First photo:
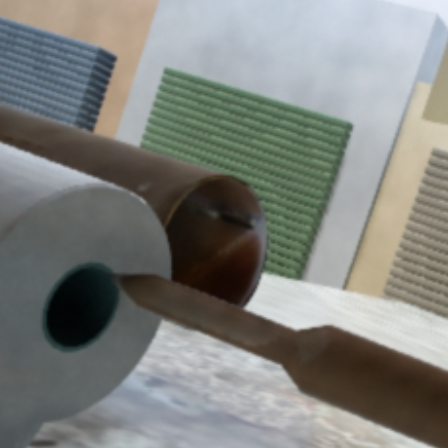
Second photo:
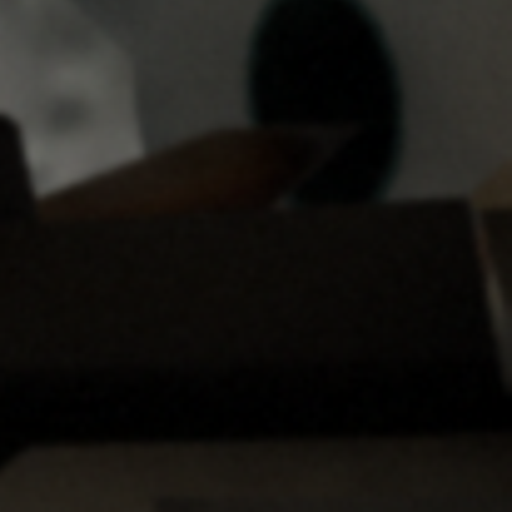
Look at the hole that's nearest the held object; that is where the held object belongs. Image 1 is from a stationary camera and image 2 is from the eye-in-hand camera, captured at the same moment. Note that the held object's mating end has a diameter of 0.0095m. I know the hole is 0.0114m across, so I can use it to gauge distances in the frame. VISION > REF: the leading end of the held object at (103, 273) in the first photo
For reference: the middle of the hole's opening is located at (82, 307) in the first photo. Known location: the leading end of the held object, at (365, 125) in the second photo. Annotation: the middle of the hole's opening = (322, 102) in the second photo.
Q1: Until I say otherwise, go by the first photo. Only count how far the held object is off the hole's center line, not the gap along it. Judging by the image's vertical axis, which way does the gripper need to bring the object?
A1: Down
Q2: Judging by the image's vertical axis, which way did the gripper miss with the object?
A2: Up
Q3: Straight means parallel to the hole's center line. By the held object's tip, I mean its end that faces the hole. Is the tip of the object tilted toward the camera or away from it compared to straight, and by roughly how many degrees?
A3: Toward the camera, 10°
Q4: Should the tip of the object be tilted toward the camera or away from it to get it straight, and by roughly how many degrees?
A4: Away from the camera, 10°
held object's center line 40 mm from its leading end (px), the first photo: (374, 382)
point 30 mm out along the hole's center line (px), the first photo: (262, 388)
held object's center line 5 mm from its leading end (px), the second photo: (271, 161)
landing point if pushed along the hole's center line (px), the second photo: (390, 120)
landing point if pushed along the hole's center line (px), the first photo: (95, 270)
